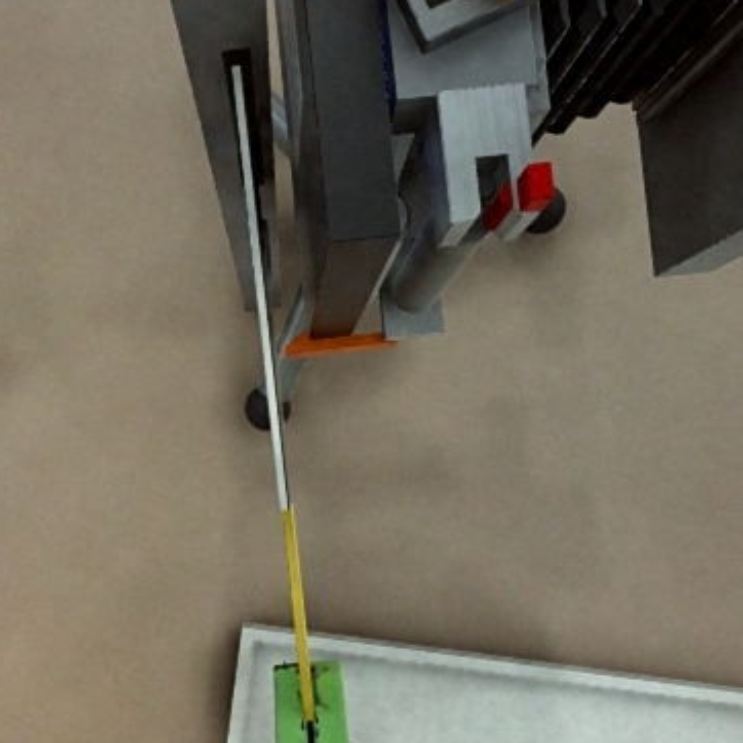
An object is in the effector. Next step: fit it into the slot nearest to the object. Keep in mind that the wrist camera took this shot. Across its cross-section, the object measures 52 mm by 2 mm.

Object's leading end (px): (247, 136)
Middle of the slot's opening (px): (246, 130)
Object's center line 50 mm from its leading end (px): (270, 346)
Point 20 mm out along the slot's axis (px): (255, 214)
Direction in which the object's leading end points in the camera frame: [-0.11, -0.99, 0.02]
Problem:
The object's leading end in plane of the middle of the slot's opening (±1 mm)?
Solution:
Yes
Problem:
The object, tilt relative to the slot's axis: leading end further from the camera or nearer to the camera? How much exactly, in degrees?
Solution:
0°
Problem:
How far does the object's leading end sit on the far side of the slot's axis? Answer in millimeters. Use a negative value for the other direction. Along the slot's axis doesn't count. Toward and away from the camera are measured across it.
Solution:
1.8
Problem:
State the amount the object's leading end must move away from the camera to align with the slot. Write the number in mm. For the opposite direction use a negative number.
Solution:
-1.8
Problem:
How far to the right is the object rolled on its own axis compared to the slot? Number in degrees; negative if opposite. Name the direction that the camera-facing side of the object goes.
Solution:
-1
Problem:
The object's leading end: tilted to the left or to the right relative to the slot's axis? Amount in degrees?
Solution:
0°
